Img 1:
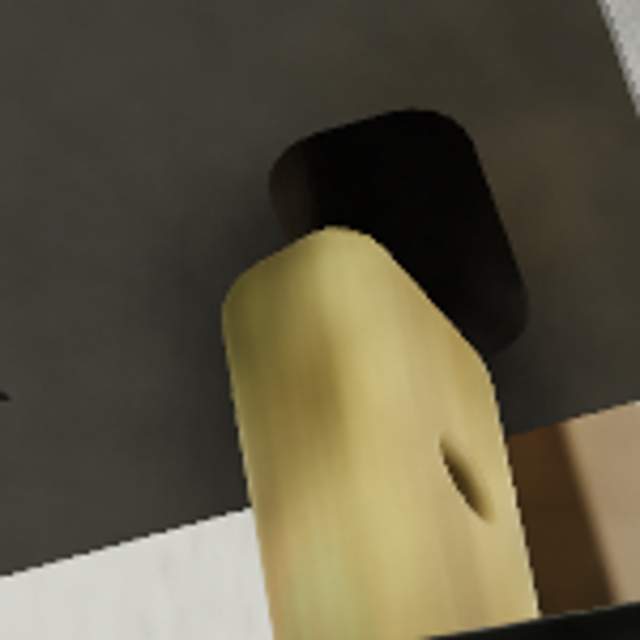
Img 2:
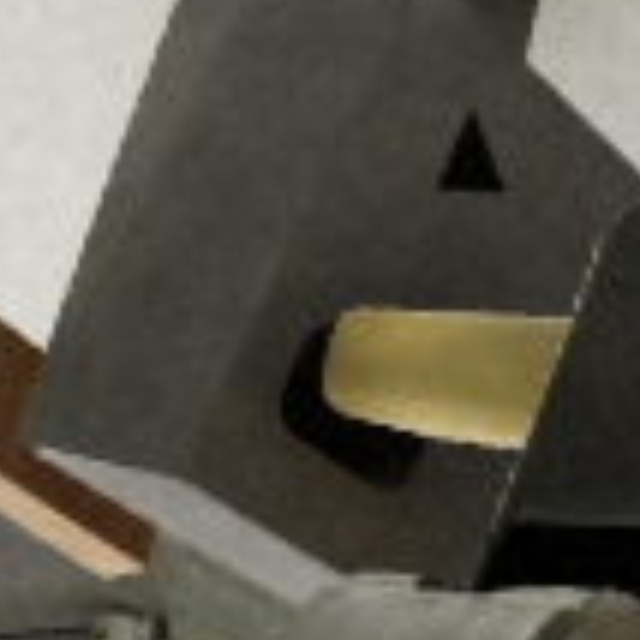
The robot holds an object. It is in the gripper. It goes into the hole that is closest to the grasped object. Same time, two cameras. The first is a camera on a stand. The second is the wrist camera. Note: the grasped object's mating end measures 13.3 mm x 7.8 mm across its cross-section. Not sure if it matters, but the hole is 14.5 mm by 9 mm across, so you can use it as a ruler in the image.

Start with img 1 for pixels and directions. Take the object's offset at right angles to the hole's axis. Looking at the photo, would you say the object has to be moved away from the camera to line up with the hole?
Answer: No
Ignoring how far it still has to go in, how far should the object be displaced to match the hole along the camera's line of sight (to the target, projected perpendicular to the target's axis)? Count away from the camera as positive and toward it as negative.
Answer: -1.7 mm
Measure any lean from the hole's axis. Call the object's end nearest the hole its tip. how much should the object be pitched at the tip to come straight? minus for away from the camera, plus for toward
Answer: -3°
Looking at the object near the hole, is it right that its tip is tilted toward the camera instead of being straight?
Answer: Yes
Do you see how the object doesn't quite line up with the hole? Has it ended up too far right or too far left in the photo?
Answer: It's ended up too far left.
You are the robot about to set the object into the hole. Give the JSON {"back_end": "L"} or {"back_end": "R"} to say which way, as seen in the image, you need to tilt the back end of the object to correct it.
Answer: {"back_end": "L"}
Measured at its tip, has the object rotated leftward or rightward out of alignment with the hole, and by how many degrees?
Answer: Leftward, 2°
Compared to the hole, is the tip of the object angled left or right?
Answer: Left.
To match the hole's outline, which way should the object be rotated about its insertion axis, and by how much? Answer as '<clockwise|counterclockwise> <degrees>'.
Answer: clockwise 16
